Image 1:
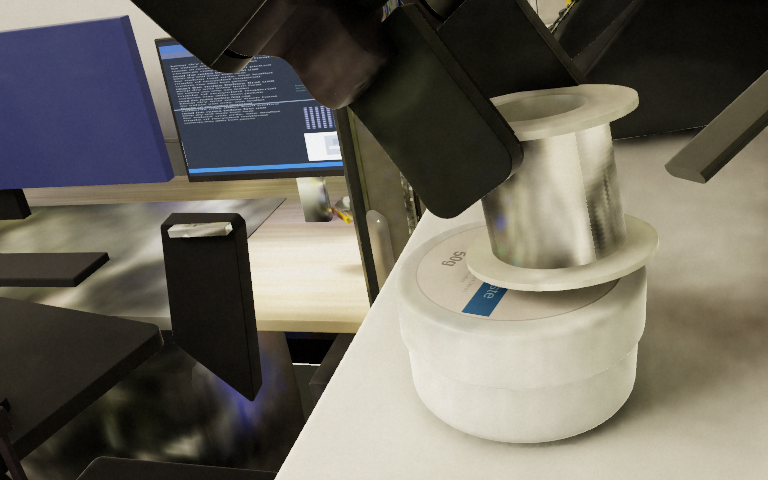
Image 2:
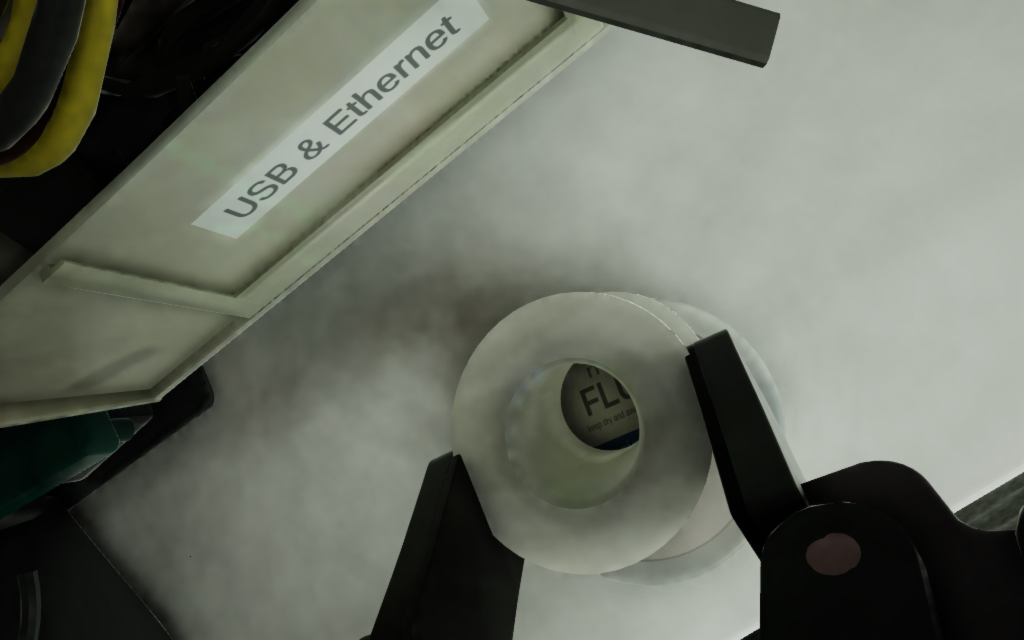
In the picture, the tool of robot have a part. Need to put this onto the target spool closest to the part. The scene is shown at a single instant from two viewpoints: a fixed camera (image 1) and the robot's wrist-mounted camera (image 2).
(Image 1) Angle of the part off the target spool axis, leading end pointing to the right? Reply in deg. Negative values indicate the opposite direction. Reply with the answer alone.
4
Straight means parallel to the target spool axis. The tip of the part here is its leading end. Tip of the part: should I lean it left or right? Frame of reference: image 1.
Left.
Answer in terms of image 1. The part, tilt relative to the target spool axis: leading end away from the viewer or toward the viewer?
toward
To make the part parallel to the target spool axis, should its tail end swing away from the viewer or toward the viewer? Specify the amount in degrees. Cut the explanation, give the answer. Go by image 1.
toward, 5°
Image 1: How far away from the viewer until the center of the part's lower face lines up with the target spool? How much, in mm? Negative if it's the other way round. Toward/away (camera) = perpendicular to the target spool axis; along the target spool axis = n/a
1.8
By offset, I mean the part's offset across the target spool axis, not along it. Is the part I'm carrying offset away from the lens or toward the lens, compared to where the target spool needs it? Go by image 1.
It's offset toward the lens.
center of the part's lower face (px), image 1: (559, 249)
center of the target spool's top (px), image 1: (516, 264)
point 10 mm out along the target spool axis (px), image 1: (512, 225)
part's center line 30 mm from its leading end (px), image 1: (540, 118)
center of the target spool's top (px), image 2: (638, 438)
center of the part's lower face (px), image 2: (608, 398)
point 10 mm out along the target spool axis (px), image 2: (631, 443)
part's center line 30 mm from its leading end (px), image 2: (570, 424)
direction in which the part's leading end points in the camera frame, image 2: [0.35, -0.02, 0.94]
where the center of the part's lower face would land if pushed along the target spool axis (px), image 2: (612, 398)
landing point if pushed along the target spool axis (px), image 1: (560, 265)
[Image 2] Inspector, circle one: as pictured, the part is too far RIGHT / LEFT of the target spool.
Left
